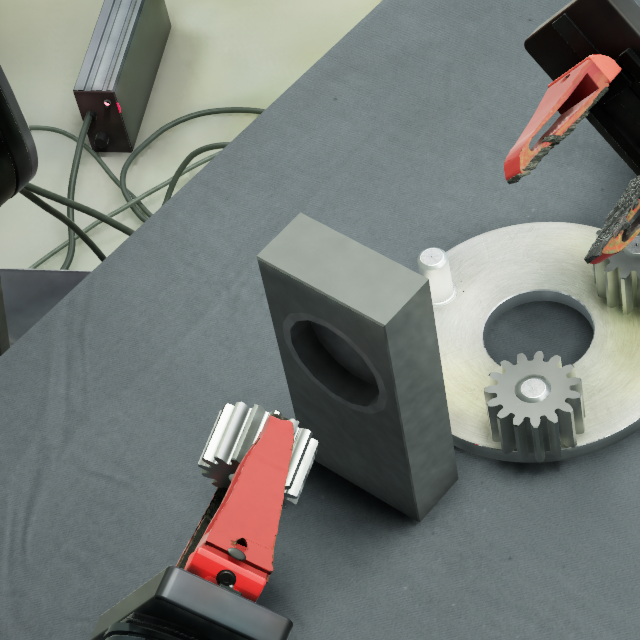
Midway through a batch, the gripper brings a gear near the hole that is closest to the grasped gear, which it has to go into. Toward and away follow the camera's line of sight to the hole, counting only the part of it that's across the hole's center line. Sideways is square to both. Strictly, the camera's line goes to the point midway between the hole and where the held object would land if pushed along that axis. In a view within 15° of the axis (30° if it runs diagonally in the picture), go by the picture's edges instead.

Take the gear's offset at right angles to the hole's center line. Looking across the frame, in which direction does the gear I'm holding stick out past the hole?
To the left.
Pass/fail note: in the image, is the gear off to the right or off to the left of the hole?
Off to the left
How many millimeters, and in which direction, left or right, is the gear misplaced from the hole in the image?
0.7 mm, left
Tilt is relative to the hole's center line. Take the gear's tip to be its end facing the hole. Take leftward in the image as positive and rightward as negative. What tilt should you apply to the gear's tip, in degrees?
-20°
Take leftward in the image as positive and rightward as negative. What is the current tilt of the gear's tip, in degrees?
20°
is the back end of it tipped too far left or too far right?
right
